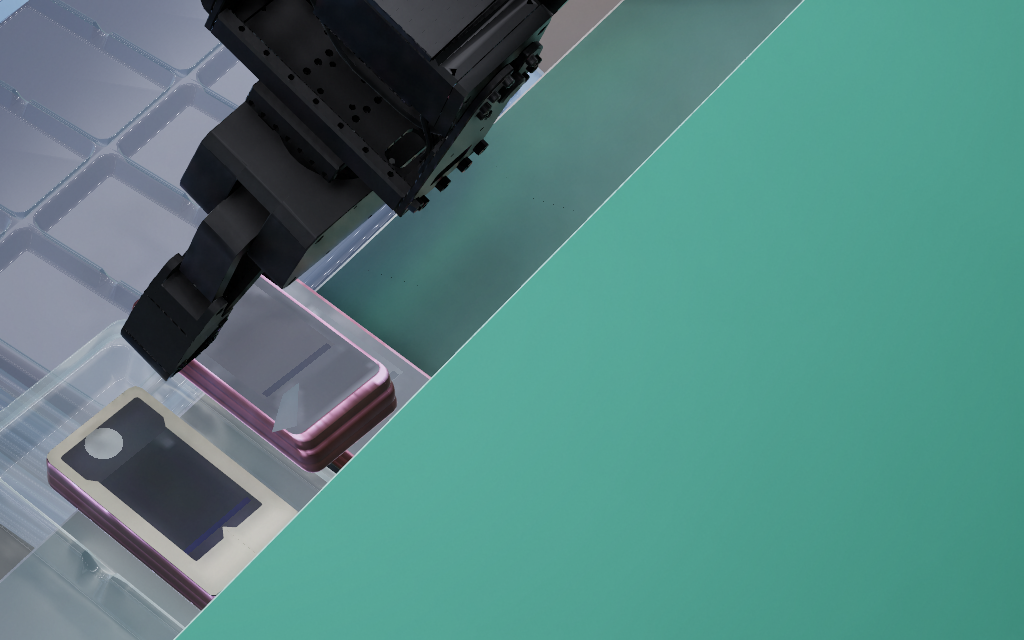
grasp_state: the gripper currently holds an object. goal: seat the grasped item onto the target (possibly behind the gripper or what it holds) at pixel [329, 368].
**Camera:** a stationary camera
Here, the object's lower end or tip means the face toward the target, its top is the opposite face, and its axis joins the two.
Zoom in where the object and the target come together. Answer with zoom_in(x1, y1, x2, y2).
zoom_in(0, 30, 570, 600)
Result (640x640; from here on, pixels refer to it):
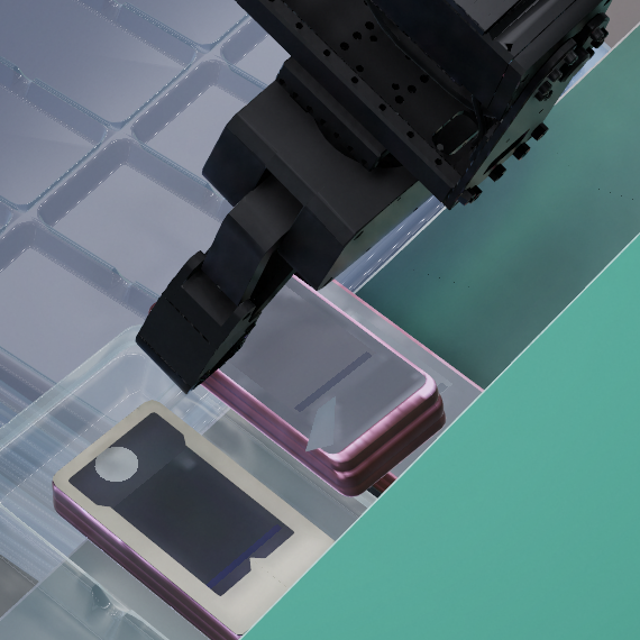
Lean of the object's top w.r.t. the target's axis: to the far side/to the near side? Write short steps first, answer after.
If it were straight, the object would be seen about 37° from end-on
It's seen about 39° from end-on
Its top leans 39 - 37 = 2° to the far side, so its lower end points to the near side
So: far side
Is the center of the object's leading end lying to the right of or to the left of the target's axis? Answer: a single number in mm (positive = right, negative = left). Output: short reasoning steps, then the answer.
Lower end at [296, 381], target at [370, 379]
Gap along the axis ≈ 2.5 mm
Pushed straight on, it lands at [296, 385]
Its miss has a component of 73.2 px left
Scale that way ≈ 2.74 px/mm
Offset = 73.2 / 2.74 = 26.7 mm
So: -26.7
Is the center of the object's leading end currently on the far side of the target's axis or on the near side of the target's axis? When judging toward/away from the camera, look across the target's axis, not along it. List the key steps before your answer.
Lower end at [296, 381], target at [370, 379]
Gap along the axis ≈ 2.5 mm
Pushed straight on, it lands at [296, 385]
Its miss has a component of 7.0 px to the near side
Scale that way ≈ 2.17 px/mm
Offset = 7.0 / 2.17 = 3.2 mm
So: near side
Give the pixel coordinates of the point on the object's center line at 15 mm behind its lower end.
[296, 354]
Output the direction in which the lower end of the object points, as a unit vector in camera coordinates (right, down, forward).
[-0.06, 0.65, 0.76]
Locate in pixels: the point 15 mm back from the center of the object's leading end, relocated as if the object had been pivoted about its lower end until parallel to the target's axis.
[296, 355]
